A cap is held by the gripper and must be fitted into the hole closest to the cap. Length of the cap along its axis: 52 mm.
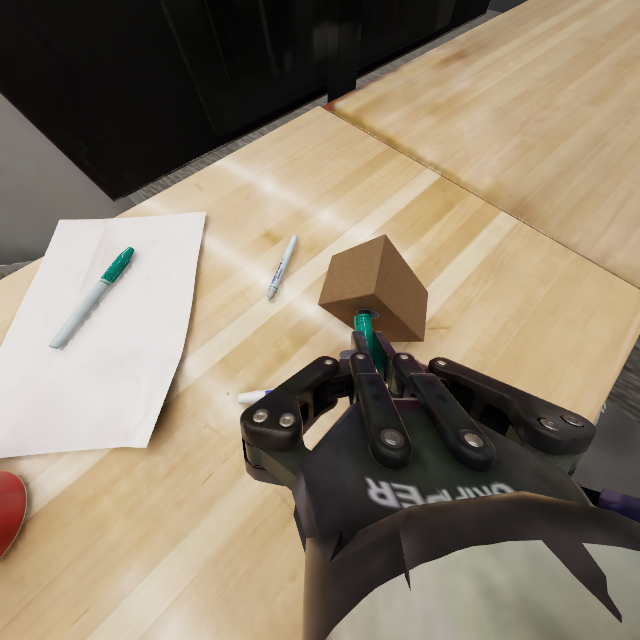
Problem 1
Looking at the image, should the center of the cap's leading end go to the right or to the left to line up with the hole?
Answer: Right

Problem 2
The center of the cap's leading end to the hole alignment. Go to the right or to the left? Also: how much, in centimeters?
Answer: Right, 0.36 cm

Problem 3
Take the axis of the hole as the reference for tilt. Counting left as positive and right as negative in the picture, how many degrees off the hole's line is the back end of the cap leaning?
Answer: -16°

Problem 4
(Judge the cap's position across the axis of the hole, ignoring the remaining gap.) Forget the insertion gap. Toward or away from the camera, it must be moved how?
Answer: Away from the camera

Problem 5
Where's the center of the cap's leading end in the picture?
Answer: [362, 316]

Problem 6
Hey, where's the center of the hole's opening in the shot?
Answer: [367, 313]

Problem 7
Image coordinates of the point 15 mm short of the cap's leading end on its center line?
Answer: [364, 333]

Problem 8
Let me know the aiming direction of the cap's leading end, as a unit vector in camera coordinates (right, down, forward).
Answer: [-0.02, -0.91, 0.42]

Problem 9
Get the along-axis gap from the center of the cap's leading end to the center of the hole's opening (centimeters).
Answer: 0.46 cm

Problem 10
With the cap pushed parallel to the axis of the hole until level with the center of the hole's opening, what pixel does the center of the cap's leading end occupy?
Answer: [363, 311]

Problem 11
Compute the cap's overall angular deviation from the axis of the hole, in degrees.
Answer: 16 deg

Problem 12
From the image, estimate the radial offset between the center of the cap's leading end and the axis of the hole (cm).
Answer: 0.47 cm
